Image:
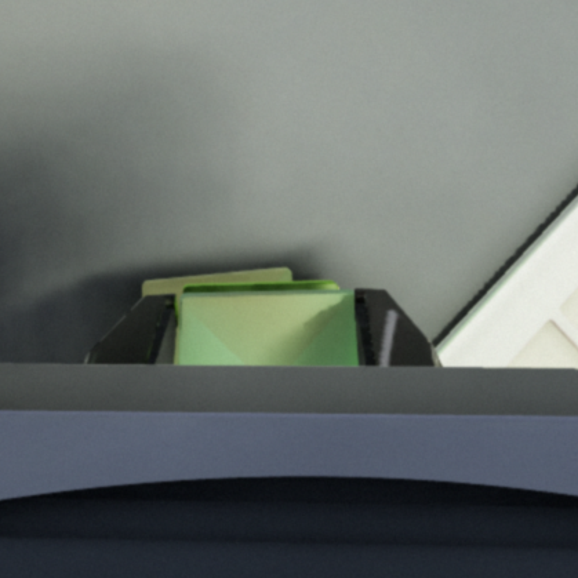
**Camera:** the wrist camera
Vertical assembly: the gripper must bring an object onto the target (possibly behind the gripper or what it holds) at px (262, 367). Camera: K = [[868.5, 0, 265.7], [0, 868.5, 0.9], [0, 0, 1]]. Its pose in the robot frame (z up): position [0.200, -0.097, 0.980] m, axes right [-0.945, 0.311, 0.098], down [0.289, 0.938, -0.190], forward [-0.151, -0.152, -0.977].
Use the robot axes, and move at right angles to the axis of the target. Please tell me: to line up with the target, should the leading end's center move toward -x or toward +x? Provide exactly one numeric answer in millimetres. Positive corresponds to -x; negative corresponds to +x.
0
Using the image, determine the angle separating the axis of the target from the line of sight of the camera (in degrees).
13 deg
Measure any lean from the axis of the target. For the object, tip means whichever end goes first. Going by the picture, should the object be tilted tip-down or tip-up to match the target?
tip-down
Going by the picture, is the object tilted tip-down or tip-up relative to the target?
tip-up
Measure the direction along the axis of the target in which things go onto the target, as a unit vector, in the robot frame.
[0.00, 0.00, -1.00]
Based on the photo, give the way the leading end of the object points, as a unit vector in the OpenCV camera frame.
[-0.14, 0.09, 0.99]
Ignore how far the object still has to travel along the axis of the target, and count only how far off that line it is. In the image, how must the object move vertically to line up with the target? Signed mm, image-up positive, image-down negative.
-1 mm
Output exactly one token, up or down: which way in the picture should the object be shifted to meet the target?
down
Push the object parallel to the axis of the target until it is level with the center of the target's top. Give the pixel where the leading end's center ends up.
(257, 358)
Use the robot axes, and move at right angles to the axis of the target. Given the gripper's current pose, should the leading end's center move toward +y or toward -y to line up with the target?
+y
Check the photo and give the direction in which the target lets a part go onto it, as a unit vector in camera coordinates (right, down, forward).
[-0.10, 0.19, 0.98]
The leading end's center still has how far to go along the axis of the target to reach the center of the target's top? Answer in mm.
Unclear when looking along the axis: probably 6 to 23 mm. A look from the side would help.
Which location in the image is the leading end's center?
(267, 381)
